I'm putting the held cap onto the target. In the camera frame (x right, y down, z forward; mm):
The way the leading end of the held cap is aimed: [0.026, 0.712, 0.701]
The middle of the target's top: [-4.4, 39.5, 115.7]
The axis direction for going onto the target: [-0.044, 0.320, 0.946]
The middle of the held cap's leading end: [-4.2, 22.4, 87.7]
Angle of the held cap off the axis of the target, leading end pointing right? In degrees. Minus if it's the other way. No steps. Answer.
4
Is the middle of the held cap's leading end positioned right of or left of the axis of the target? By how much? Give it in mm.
left, 1 mm
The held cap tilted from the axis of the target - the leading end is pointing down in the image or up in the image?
down
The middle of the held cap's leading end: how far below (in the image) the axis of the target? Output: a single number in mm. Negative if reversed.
-7
